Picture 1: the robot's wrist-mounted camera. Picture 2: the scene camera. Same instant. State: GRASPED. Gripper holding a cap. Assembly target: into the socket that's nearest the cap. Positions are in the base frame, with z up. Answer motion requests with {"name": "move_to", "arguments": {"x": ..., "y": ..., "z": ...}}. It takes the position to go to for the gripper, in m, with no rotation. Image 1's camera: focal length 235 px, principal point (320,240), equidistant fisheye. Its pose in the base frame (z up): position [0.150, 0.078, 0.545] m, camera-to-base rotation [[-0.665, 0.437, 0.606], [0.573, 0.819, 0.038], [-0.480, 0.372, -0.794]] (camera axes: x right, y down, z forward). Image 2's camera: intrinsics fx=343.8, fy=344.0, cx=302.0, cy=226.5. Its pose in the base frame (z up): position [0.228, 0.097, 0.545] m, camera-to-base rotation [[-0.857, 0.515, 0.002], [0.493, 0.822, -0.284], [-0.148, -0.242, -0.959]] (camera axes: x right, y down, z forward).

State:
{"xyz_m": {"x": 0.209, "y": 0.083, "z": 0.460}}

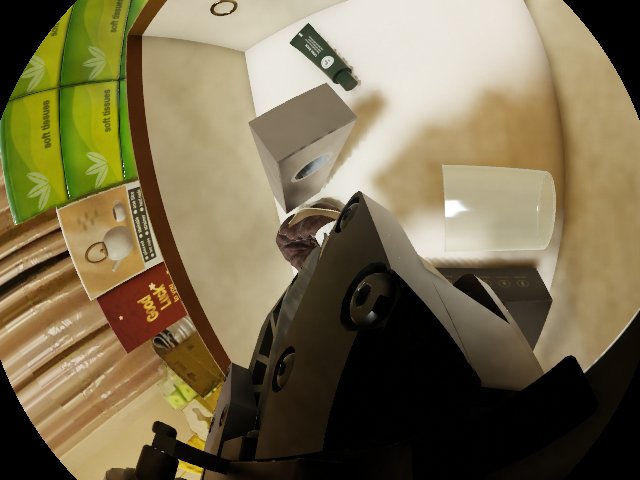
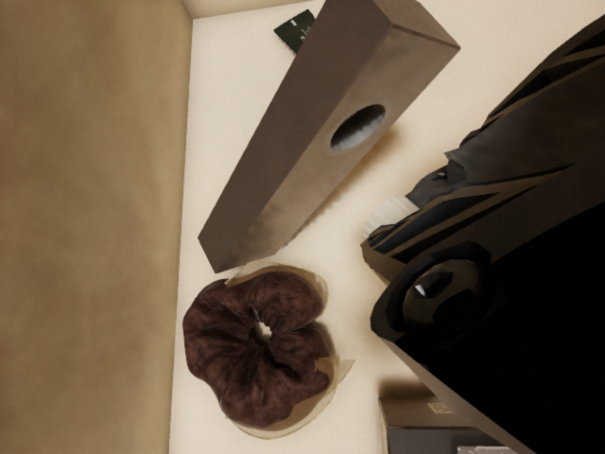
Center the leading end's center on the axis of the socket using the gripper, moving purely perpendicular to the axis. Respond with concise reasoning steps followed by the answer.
Now at {"x": 0.209, "y": 0.083, "z": 0.460}
Move by {"x": -0.009, "y": 0.000, "z": -0.003}
x: 0.209 - 0.009 = 0.200
y: 0.083 + 0.000 = 0.083
z: 0.460 - 0.003 = 0.457
So: {"name": "move_to", "arguments": {"x": 0.200, "y": 0.083, "z": 0.457}}
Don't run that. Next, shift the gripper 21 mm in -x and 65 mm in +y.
{"name": "move_to", "arguments": {"x": 0.188, "y": 0.148, "z": 0.460}}
